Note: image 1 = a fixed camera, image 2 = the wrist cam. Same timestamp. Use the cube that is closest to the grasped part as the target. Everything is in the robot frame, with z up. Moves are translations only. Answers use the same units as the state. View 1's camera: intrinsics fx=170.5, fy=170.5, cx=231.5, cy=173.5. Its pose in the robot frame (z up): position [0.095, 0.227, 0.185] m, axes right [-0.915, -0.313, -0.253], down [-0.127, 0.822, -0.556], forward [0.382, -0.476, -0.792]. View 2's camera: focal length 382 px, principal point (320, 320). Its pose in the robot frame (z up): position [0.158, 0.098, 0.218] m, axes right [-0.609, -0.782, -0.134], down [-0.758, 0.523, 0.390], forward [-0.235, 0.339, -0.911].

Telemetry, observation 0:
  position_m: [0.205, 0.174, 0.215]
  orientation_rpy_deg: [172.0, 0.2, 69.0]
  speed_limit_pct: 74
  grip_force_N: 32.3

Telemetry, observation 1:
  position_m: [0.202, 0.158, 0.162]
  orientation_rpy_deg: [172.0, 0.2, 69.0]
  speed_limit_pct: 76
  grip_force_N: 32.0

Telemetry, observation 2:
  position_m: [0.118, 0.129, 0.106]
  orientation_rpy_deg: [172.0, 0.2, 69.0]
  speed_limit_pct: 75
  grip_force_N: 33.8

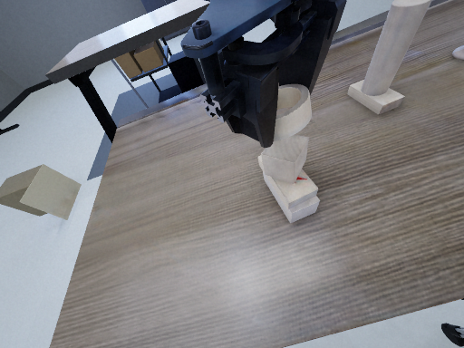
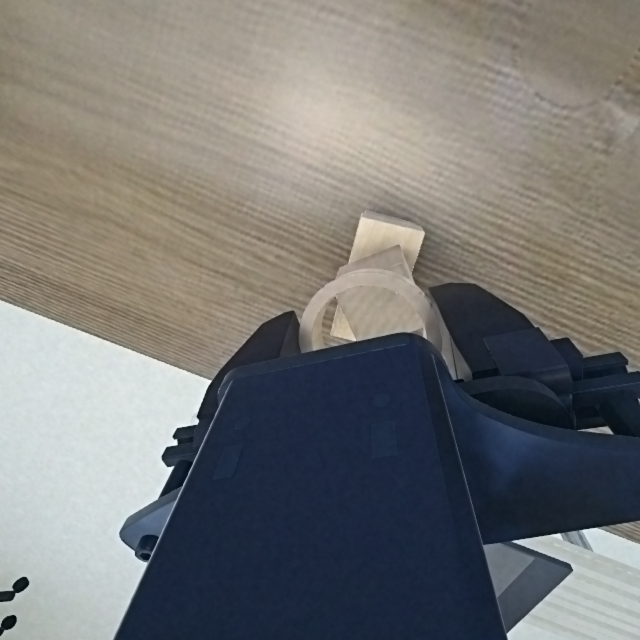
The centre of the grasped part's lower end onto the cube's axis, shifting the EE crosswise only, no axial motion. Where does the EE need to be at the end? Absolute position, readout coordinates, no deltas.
[0.115, 0.127, 0.106]
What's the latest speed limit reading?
75%
